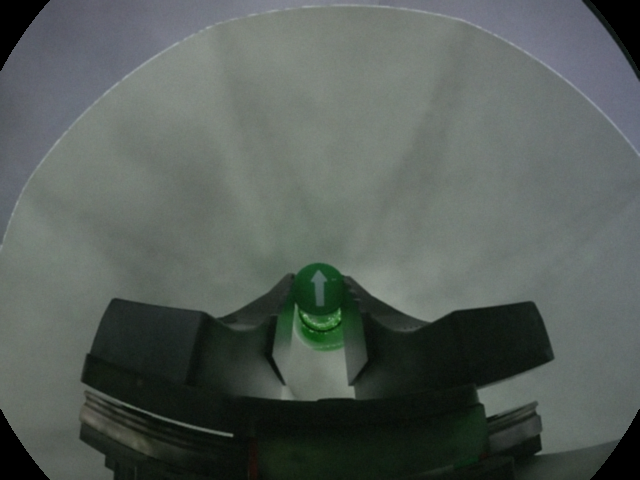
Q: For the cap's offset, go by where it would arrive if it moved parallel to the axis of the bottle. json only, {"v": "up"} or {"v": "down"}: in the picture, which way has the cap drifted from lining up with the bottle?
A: {"v": "up"}

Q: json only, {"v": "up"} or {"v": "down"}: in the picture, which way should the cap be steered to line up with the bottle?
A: {"v": "down"}

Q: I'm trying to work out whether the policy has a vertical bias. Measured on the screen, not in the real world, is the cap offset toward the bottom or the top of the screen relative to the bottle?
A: Top

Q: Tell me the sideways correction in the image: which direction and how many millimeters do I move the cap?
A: Right, 1.0 mm

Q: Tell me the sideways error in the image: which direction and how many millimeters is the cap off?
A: Left, 1.0 mm

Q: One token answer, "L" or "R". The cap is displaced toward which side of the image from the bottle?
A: L

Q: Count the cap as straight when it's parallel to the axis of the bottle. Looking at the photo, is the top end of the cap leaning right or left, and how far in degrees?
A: Right, 6°

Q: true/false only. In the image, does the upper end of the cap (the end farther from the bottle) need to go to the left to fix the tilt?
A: true
